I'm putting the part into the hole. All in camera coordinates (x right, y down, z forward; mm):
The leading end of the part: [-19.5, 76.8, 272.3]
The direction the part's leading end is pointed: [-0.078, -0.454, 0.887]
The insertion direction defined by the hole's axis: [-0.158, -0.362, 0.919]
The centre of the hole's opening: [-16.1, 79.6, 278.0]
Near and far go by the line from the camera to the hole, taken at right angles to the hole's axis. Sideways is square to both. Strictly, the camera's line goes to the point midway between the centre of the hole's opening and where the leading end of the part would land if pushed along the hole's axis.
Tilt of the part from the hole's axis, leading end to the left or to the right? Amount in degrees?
5° right
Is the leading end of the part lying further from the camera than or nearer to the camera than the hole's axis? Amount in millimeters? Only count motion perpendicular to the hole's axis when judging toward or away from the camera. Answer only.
5.0 mm nearer
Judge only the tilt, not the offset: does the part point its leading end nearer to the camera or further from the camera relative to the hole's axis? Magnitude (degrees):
5° nearer
